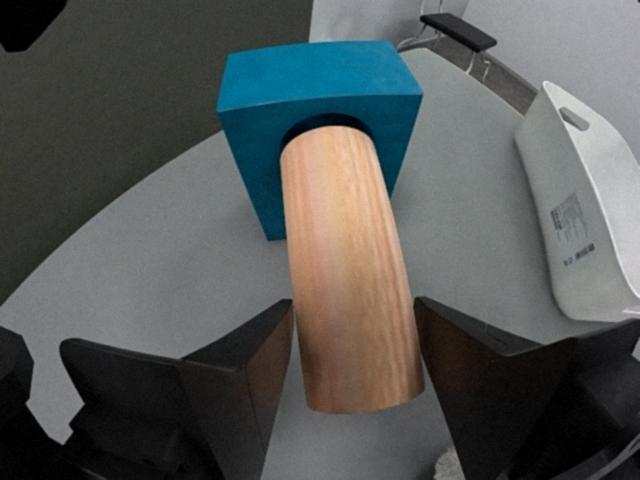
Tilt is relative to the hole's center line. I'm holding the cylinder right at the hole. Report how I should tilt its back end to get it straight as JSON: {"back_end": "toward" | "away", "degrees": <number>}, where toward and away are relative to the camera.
{"back_end": "toward", "degrees": 5}
